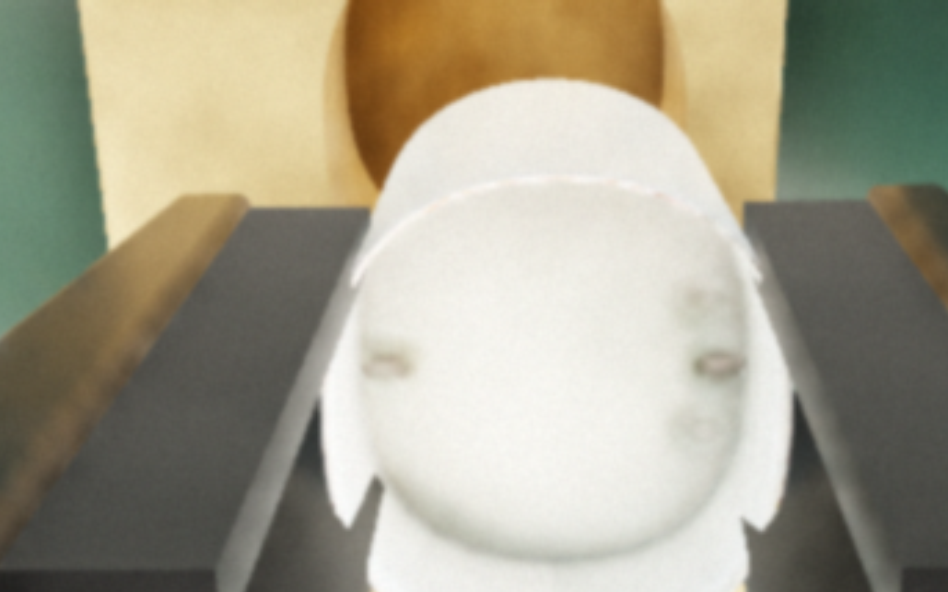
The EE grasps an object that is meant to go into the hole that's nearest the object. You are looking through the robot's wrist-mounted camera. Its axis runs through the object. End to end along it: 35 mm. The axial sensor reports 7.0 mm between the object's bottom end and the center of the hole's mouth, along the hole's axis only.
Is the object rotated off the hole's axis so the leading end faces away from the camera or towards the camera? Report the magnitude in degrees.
3.6° away
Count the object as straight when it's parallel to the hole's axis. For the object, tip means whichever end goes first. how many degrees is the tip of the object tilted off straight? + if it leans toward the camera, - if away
-3.6°
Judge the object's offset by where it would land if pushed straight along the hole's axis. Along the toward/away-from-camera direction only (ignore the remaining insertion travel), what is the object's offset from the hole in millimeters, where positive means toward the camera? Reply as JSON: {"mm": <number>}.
{"mm": -9.2}
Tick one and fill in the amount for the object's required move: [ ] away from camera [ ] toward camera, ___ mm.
Toward camera, 9.2 mm
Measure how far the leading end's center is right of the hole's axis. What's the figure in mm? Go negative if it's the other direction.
2.8
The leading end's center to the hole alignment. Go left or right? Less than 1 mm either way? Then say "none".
Left
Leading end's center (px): (547, 277)
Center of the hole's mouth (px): (504, 137)
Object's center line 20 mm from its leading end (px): (551, 357)
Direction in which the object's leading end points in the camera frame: [0.02, -0.41, 0.91]
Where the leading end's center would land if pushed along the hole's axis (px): (544, 249)
